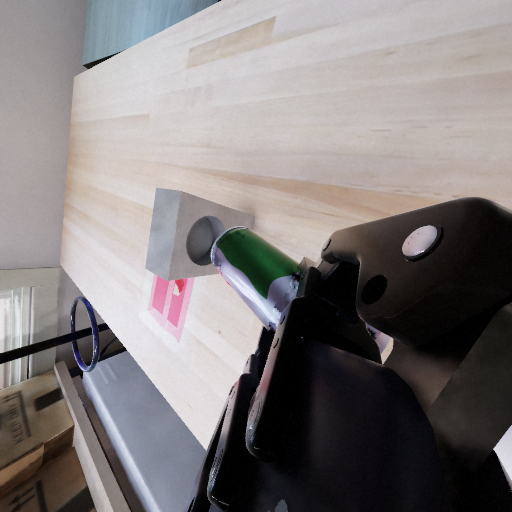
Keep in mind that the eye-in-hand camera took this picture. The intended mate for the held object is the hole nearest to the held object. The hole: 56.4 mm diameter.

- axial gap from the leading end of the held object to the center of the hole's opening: 36.5 mm
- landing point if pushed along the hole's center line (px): [208, 241]
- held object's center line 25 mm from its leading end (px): [248, 262]
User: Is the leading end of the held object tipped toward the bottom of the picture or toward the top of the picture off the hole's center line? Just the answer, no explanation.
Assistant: up
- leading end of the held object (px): [233, 249]
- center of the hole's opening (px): [208, 241]
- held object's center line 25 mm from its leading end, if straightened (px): [254, 255]
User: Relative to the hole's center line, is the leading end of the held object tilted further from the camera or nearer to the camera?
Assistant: further
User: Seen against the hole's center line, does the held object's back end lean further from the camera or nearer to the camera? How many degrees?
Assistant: 10° nearer
